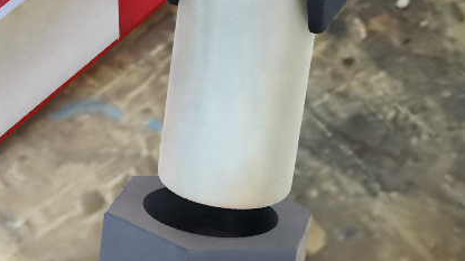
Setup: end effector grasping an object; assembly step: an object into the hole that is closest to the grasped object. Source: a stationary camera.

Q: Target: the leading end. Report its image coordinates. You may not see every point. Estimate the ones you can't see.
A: [223, 185]

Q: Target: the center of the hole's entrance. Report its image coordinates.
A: [210, 210]

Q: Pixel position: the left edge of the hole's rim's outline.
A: [143, 201]

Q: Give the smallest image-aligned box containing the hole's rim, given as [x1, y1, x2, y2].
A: [142, 184, 278, 237]

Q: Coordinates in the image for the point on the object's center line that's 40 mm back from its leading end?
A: [245, 29]

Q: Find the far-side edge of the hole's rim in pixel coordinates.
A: [214, 186]

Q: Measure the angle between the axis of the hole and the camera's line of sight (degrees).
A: 69 degrees

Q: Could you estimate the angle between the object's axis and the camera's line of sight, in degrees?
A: 68 degrees

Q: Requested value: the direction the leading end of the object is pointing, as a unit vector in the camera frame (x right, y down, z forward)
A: [-0.10, 0.92, 0.38]

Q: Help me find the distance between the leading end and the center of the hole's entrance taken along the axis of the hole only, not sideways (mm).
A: 7.2 mm

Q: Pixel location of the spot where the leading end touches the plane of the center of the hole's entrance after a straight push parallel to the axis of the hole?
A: [219, 212]

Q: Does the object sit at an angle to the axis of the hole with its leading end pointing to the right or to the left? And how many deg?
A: 0 degrees
